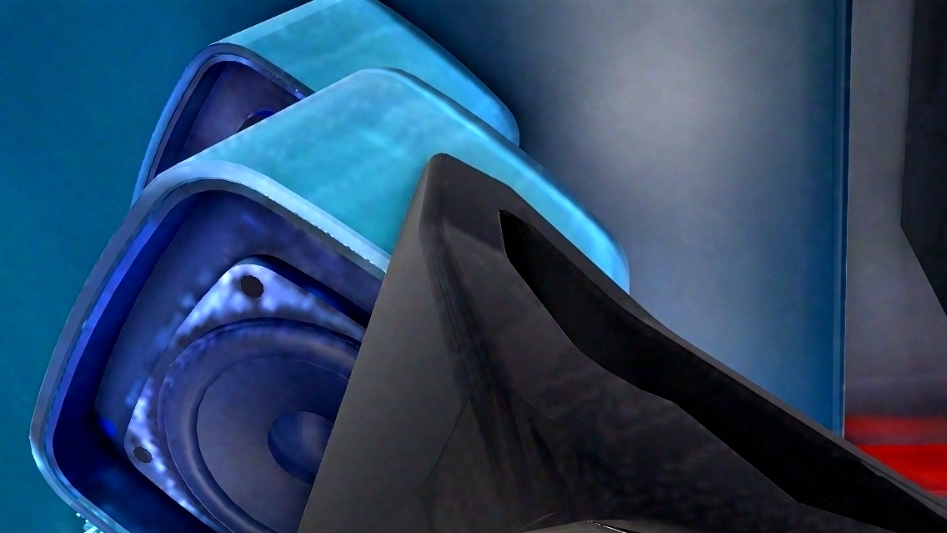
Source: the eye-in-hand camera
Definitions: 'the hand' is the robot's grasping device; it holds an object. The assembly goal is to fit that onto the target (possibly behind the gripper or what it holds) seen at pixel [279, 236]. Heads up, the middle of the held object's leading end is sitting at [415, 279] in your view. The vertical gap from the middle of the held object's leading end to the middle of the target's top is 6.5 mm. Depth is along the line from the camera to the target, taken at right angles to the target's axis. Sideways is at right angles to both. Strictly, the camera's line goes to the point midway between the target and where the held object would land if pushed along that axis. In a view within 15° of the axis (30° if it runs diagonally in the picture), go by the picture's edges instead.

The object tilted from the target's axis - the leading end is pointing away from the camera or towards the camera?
Away
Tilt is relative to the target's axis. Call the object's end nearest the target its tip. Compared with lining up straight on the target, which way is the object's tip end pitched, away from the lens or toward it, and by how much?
Away from the lens, 7°
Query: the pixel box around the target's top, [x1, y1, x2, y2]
[110, 6, 491, 407]
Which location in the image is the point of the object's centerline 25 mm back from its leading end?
[380, 336]
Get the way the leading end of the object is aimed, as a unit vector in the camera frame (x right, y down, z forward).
[0.24, -0.45, 0.86]
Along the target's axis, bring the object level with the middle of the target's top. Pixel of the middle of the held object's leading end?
[424, 264]
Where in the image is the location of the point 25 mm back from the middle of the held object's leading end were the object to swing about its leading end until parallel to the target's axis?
[371, 346]
